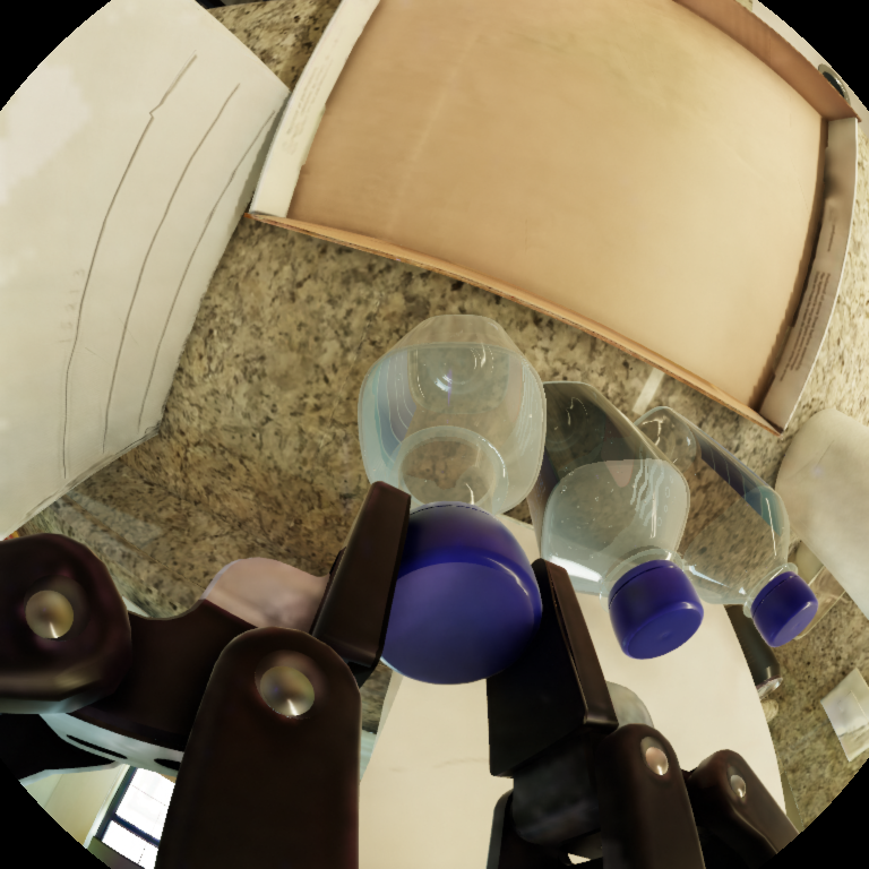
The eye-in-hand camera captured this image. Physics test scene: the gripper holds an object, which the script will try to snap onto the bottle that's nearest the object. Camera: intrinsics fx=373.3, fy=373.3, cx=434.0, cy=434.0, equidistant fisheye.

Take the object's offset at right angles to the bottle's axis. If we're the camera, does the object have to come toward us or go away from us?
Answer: toward us
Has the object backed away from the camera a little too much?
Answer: Yes
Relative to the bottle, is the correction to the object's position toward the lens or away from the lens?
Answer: Toward the lens
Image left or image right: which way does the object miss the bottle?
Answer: Image right
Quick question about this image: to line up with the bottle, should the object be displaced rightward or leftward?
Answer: It should be displaced leftward.
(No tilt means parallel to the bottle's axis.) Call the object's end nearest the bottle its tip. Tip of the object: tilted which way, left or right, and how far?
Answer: 5° to the left
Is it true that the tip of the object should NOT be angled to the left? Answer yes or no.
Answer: yes
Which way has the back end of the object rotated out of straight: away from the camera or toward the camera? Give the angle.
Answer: Toward the camera, 13°
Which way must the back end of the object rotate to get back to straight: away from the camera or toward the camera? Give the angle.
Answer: Away from the camera, 13°
